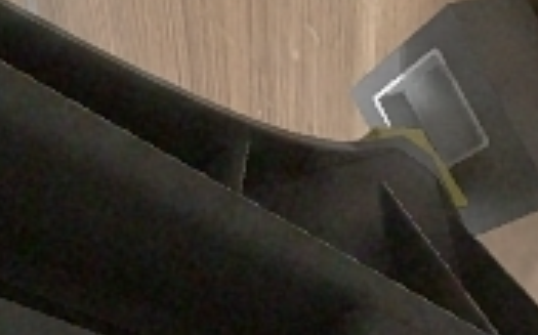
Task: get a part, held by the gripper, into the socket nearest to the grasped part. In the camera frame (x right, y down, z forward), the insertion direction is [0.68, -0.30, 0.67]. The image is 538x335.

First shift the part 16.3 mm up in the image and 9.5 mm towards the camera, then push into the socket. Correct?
No. Tilt the part's tail end 11° down in the image and 18° away from the camera, pivoting on its leading end. Twist it 9° clockwise, as seen from its tail end. Then make that move, and slide it straight in.

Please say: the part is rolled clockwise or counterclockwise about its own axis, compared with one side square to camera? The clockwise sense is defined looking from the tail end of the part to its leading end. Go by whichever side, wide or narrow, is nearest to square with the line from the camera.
counterclockwise

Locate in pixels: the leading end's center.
(412, 190)

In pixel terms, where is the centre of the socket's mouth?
(427, 119)

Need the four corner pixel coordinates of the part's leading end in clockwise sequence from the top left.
(360, 178), (421, 127), (470, 203), (402, 251)

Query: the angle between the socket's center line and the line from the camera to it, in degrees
41

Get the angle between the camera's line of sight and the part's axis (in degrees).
28

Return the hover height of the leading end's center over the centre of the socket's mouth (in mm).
7.6

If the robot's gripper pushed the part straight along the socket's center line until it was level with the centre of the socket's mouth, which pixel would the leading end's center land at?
(428, 181)

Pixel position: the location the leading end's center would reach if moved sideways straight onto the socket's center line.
(410, 126)
